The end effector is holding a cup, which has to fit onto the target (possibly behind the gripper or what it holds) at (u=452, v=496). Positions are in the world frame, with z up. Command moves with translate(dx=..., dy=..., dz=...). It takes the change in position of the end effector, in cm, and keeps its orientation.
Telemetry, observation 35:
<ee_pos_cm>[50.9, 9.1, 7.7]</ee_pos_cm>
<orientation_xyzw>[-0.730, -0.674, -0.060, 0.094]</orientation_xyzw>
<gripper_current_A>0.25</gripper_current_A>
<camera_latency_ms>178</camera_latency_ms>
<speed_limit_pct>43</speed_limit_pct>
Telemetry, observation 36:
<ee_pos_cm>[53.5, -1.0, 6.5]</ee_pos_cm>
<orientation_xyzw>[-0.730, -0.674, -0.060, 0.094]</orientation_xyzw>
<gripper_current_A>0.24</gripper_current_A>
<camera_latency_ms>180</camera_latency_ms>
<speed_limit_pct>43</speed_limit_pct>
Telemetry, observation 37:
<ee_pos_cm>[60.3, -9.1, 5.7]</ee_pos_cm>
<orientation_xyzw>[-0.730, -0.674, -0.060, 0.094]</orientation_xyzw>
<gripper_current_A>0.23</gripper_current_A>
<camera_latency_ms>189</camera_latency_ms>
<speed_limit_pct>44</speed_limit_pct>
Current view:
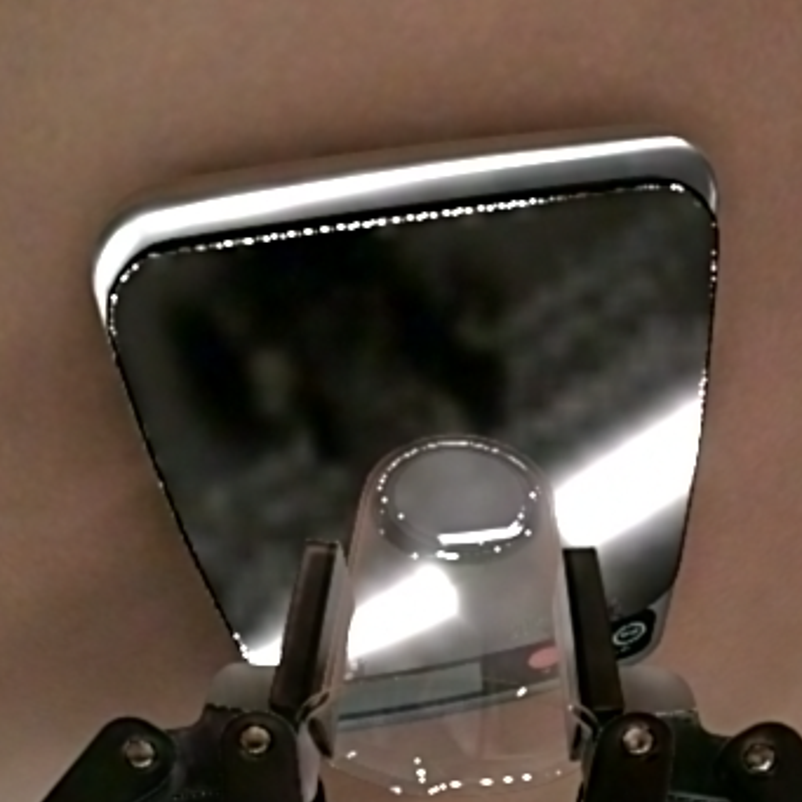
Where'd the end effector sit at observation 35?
[50.9, 9.1, 7.7]
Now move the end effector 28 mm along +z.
translate(dx=0.0, dy=0.0, dz=2.8)
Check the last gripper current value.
0.23 A
